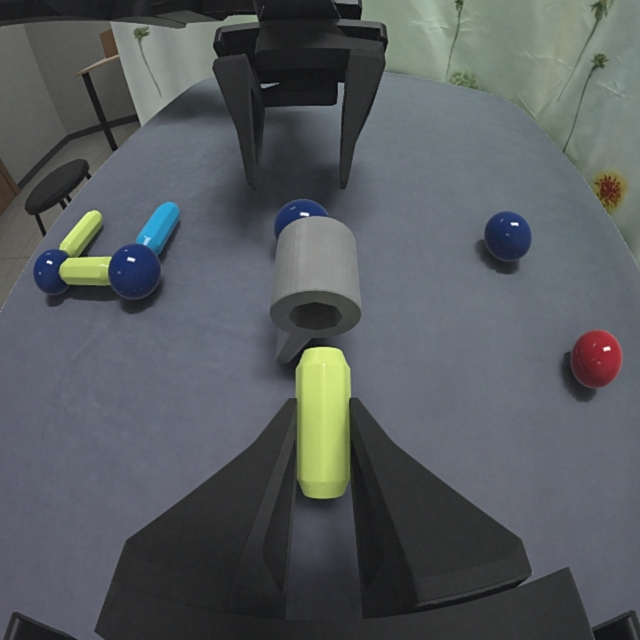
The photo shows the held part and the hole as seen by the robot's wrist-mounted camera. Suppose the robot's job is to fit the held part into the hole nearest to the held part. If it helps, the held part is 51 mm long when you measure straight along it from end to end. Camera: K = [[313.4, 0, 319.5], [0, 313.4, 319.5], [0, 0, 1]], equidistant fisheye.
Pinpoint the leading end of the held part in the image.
[322, 351]

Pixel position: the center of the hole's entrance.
[315, 317]

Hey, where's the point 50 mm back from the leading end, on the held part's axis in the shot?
[323, 490]

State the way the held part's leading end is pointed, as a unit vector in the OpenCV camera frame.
[-0.01, -0.95, 0.32]

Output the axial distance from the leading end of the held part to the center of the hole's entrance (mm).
12.1 mm

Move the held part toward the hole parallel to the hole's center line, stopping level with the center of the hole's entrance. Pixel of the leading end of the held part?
[322, 322]

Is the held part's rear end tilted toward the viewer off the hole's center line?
no

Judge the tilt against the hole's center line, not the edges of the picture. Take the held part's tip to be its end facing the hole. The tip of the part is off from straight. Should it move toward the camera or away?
away

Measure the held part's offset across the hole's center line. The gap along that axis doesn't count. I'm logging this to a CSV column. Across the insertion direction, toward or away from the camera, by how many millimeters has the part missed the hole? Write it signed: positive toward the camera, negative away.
-3.8

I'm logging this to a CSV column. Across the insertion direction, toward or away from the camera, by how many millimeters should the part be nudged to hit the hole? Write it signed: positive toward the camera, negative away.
3.8
